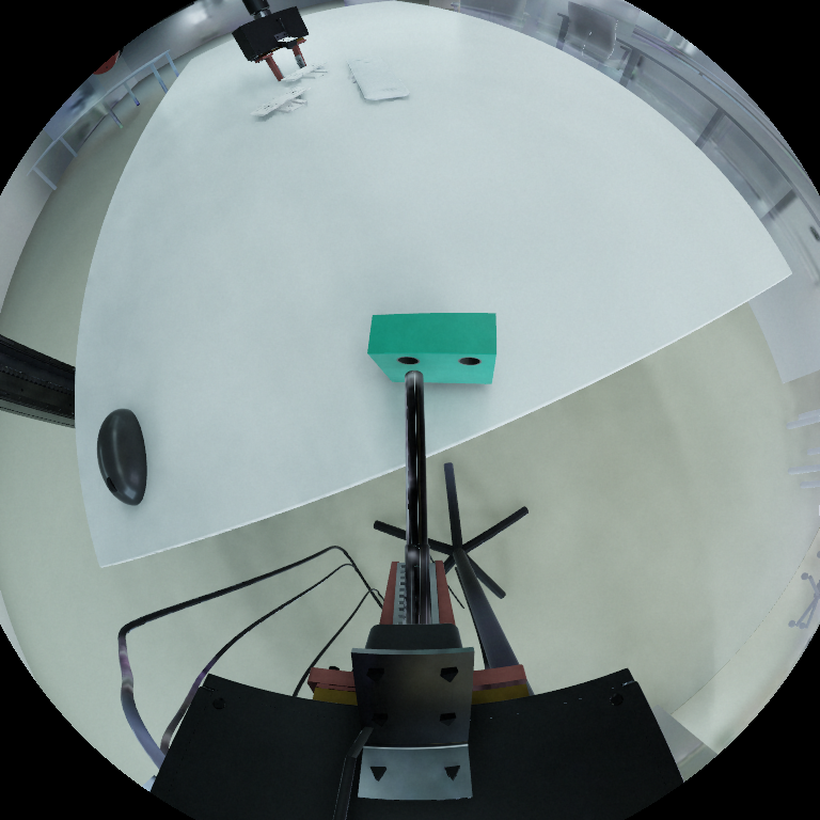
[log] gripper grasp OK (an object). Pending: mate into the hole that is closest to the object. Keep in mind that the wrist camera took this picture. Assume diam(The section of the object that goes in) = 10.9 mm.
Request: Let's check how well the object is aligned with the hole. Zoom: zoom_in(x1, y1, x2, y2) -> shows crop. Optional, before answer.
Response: zoom_in(370, 330, 480, 440)
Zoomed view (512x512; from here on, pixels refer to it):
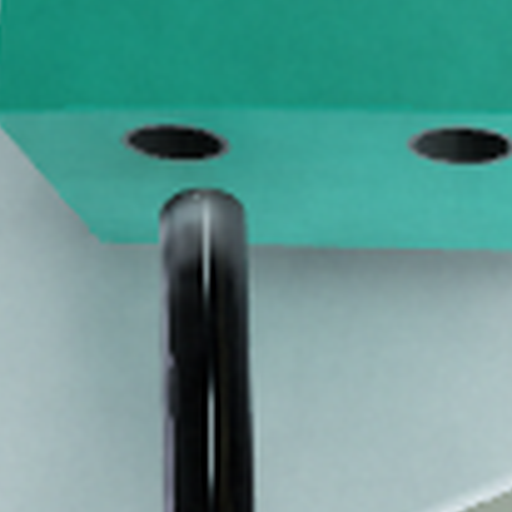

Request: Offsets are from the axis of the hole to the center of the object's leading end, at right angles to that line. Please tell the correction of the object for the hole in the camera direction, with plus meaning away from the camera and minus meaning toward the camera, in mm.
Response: -3.4 mm

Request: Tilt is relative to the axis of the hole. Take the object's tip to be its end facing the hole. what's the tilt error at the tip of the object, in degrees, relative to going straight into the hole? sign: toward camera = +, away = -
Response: -9°

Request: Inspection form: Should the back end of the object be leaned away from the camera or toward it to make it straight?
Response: The back end should be leaned 9° away from the camera.

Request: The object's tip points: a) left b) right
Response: a

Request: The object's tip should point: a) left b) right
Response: b

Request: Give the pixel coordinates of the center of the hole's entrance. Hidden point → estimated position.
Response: (176, 143)

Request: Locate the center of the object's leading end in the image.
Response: (202, 202)

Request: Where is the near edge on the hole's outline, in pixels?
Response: (176, 126)

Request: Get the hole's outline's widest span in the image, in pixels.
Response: 94 px

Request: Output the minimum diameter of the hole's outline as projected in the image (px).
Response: 32 px

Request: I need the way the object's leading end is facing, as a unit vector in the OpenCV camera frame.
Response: [-0.01, -0.94, 0.35]

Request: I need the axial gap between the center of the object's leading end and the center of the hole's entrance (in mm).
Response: 6.4 mm

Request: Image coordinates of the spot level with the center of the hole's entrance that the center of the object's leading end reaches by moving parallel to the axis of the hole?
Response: (205, 154)

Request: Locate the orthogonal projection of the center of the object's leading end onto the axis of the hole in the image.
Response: (172, 191)

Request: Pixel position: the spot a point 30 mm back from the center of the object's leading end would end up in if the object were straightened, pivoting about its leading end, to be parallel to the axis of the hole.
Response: (184, 437)

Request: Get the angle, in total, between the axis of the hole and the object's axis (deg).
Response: 11°
